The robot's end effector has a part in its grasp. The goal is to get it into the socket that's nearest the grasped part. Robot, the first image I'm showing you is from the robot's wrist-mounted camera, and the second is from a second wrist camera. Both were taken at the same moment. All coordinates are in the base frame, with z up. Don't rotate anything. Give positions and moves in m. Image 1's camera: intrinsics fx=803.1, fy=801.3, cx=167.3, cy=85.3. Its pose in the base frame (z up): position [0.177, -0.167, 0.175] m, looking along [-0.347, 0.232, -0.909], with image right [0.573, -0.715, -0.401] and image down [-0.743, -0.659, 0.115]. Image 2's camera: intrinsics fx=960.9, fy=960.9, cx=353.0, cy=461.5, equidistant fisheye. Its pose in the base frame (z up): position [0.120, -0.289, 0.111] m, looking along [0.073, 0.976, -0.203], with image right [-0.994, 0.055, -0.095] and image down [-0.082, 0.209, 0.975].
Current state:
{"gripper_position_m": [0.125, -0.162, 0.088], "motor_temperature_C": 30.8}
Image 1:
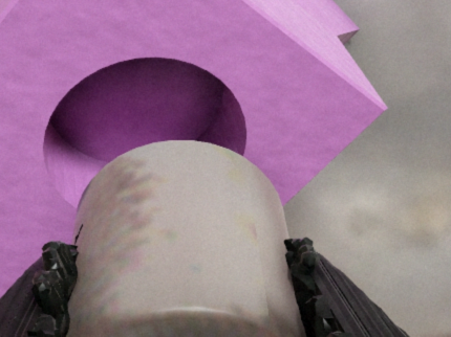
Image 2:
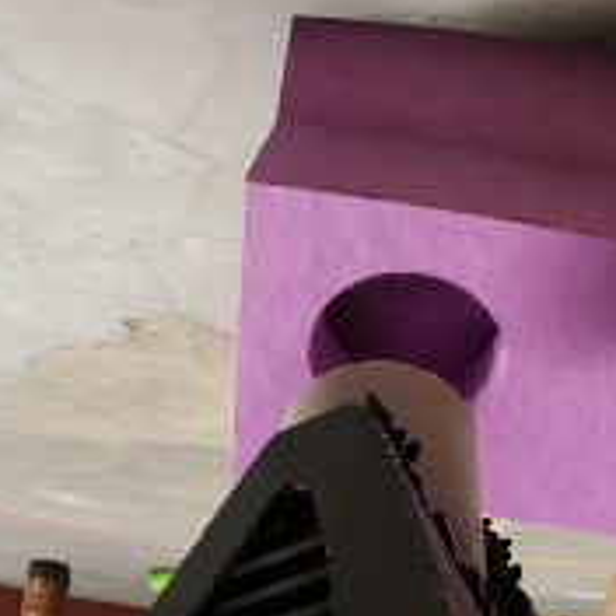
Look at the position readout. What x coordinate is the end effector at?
0.125
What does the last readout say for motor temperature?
30.8 C
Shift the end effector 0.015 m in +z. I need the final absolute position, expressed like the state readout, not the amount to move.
[0.125, -0.162, 0.103]
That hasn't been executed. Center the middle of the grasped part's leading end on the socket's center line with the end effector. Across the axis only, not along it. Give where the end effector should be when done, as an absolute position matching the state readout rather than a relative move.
[0.122, -0.162, 0.088]
